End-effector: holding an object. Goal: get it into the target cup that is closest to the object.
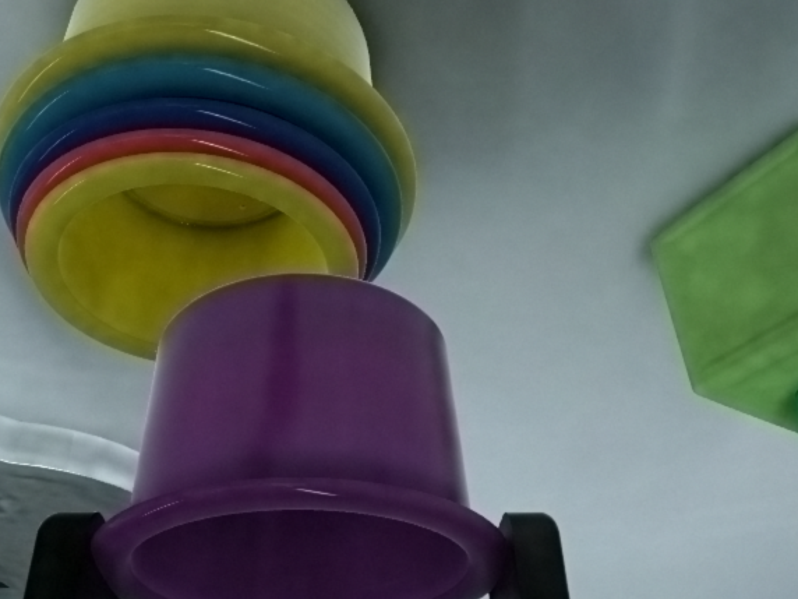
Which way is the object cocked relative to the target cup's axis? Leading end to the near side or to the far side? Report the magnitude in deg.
0°
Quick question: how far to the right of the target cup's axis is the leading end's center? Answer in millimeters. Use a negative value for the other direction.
20.6
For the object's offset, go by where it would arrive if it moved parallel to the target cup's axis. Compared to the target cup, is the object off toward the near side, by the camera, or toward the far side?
Toward the near side, 16.3 mm.
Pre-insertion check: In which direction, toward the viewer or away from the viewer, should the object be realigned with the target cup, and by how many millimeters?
Away from the viewer, 16.3 mm
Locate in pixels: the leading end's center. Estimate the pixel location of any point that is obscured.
[303, 351]
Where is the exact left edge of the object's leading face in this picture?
[165, 342]
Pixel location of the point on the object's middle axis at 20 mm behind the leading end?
[302, 458]
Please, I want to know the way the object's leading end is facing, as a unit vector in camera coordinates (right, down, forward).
[-0.01, -0.82, 0.58]
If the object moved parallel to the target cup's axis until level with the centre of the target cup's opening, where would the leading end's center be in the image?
[304, 236]
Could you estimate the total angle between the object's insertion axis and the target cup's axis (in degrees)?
0°
